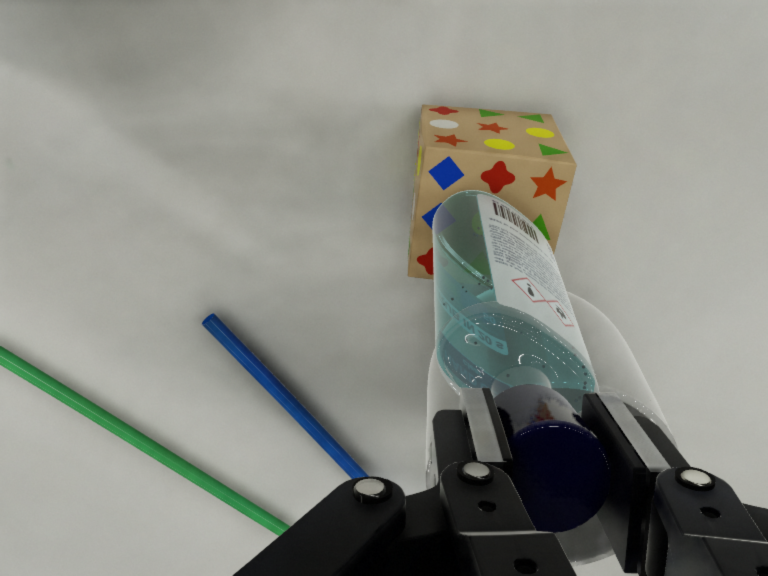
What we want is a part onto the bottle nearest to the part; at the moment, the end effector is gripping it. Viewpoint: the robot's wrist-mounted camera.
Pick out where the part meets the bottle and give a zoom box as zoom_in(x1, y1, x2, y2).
zoom_in(370, 326, 620, 576)
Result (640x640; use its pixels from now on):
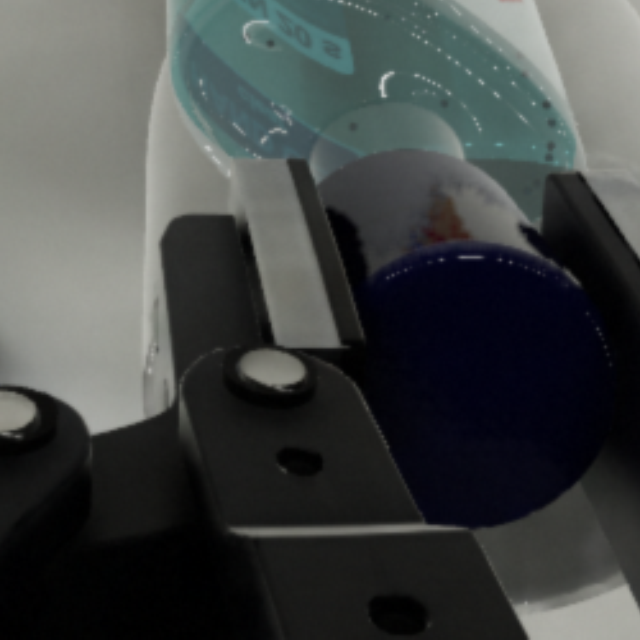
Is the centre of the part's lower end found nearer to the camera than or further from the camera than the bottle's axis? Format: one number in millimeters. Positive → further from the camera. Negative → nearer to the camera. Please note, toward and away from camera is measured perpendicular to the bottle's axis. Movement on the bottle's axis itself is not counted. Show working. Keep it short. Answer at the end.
Leading end at (404,270), bottle at (387,164)
Gap along the axis ≈ 16.1 mm
Pushed straight on, it lands at (383,163)
Its miss has a component of 1.6 px nearer to the camera
Scale that way ≈ 7.83 px/mm
Offset = 1.6 / 7.83 = 0.2 mm
Final answer: -0.2
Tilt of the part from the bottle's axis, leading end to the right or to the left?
left
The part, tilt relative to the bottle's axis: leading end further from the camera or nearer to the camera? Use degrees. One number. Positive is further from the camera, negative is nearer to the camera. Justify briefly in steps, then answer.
If it were straight, the part would be seen about 42° from end-on
It's seen about 24° from end-on
Its back end leans 42 - 24 = 18° nearer to the camera, so its leading end points further from the camera
Final answer: 18
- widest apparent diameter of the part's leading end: 256 px
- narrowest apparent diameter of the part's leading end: 240 px
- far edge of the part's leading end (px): (432,386)
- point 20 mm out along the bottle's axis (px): (414,299)
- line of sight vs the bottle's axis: 39 deg
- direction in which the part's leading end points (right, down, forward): [0.01, -0.17, 0.99]
